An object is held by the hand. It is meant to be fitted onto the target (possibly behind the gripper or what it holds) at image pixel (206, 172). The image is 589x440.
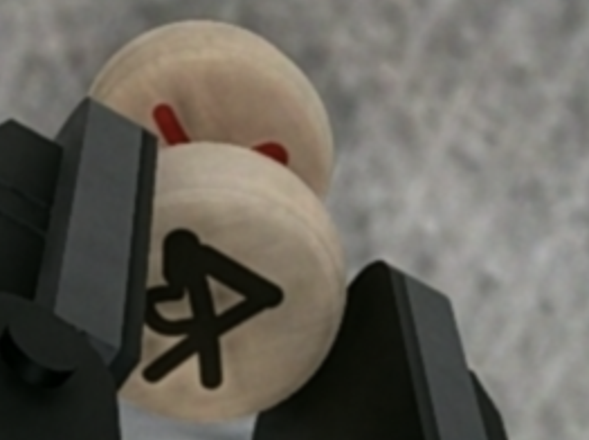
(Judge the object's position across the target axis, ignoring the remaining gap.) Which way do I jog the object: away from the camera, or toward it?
toward
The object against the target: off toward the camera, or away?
away
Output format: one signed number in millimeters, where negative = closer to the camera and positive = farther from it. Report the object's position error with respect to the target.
5.4
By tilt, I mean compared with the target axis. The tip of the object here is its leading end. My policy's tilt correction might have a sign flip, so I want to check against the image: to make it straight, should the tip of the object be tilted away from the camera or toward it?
The tip should be tilted away from the camera.
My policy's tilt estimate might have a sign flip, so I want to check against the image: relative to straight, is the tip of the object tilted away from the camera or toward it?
The tip is tilted toward the camera.
